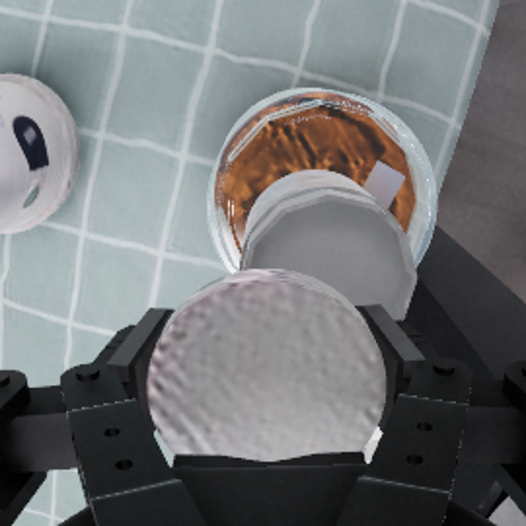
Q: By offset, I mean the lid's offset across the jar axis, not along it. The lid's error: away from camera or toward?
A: Away from the camera.
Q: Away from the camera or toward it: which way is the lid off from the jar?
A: away
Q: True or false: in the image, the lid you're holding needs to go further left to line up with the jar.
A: False
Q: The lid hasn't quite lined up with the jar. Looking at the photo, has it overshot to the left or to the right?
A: It has overshot to the left.
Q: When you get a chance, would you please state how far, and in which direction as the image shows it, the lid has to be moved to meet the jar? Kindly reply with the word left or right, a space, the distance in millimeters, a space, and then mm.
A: right 20.5 mm
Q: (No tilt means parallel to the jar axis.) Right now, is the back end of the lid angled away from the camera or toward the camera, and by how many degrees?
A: Toward the camera, 5 degrees
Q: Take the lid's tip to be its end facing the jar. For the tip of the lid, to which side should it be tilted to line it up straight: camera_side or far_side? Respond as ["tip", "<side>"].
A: ["tip", "camera_side"]
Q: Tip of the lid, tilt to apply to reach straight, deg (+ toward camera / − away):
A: 5°
